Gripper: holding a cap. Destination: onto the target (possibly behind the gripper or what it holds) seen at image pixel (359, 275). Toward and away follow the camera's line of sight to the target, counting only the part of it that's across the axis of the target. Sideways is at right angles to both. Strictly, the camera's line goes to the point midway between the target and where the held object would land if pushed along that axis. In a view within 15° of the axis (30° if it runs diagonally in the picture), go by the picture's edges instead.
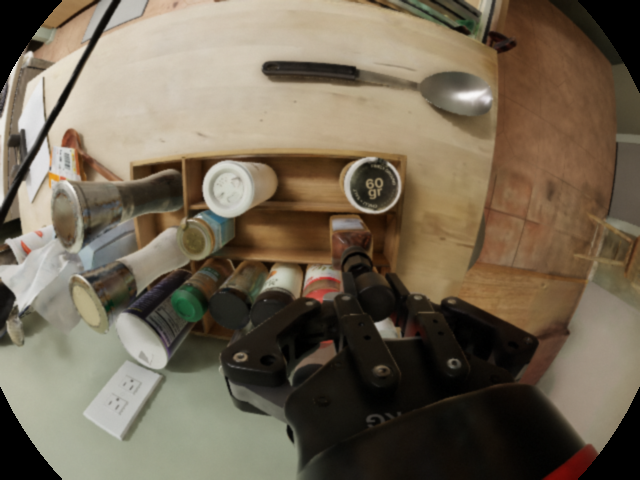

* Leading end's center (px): (369, 289)
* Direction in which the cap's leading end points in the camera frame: [0.02, -0.27, 0.96]
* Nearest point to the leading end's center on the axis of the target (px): (363, 289)

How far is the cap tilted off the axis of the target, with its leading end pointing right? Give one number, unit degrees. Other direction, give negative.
0
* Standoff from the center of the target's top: 21.4 mm

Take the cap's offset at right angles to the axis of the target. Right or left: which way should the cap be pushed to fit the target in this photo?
It should be pushed to the left.

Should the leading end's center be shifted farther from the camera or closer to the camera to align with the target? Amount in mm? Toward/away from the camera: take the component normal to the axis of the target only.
1.9 mm closer
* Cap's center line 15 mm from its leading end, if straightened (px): (373, 301)
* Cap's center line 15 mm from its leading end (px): (373, 300)

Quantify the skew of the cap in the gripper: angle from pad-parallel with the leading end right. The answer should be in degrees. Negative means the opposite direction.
0
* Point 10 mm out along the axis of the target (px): (361, 281)
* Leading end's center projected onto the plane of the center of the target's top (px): (364, 276)
